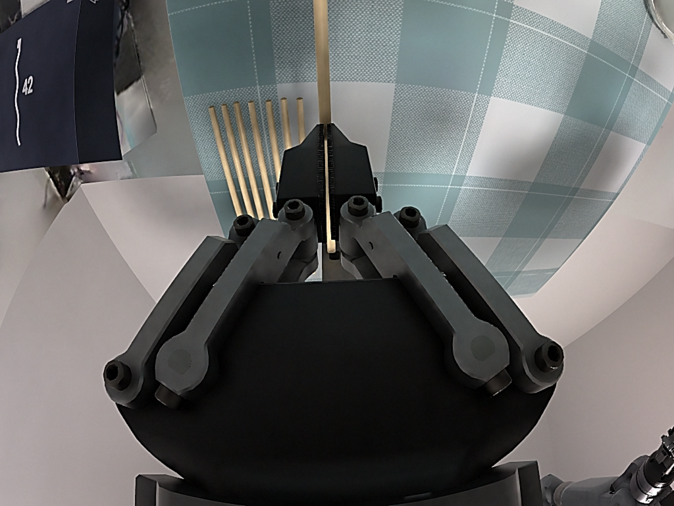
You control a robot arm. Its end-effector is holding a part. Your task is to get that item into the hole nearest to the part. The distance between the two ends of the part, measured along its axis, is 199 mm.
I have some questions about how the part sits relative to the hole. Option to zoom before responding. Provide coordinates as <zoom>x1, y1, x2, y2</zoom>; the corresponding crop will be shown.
<zoom>280, 180, 380, 280</zoom>
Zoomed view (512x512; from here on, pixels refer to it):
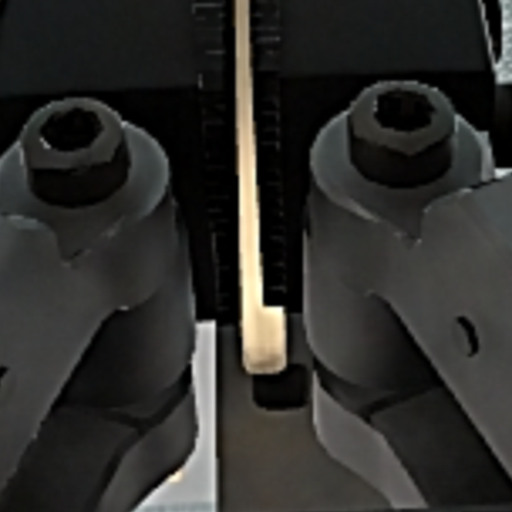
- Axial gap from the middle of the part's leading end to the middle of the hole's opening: 2 mm
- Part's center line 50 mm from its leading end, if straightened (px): (260, 75)
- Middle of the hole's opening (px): (281, 386)
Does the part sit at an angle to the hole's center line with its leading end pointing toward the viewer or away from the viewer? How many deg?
Away, 3 degrees
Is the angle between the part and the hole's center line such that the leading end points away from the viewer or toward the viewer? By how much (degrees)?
Away, 3 degrees
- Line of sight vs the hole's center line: 38 degrees
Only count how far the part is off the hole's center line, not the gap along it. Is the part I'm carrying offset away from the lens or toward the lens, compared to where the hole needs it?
It's offset away from the lens.
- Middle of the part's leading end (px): (264, 358)
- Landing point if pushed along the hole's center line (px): (265, 366)
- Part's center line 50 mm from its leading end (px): (251, 94)
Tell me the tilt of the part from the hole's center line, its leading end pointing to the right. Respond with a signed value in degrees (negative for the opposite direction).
1
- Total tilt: 4 degrees
